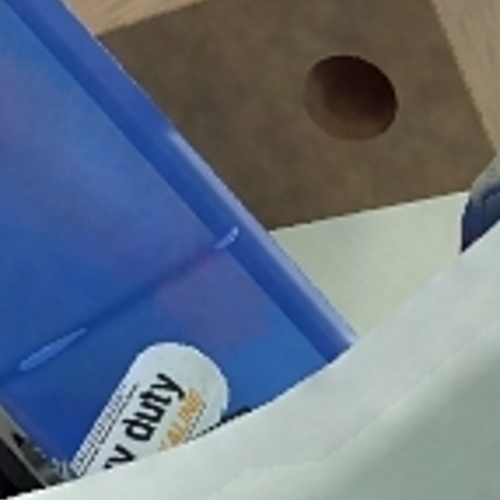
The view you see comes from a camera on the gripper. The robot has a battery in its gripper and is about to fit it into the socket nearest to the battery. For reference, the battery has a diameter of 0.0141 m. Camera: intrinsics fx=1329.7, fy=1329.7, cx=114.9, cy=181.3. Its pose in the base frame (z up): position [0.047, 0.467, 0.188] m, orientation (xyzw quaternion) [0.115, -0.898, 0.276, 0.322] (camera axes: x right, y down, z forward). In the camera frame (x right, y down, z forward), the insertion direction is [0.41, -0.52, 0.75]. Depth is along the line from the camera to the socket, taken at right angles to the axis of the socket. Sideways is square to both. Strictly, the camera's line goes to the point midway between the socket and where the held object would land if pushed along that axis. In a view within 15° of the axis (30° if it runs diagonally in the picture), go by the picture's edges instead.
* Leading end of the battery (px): x=181, y=383
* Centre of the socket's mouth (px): x=348, y=99
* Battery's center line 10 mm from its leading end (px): x=156, y=427
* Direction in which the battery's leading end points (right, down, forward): [0.37, -0.47, 0.80]
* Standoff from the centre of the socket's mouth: 70.2 mm
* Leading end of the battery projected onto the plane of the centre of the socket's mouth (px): x=327, y=132

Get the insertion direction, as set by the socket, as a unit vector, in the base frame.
[-0.50, -0.87, 0.00]

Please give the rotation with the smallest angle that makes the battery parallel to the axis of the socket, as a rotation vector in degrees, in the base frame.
[-4, 2, 1]

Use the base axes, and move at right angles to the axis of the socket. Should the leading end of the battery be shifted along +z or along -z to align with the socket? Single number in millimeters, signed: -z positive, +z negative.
-7.7

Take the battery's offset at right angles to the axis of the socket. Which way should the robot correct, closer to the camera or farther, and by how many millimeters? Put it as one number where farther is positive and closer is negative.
-8.3 mm
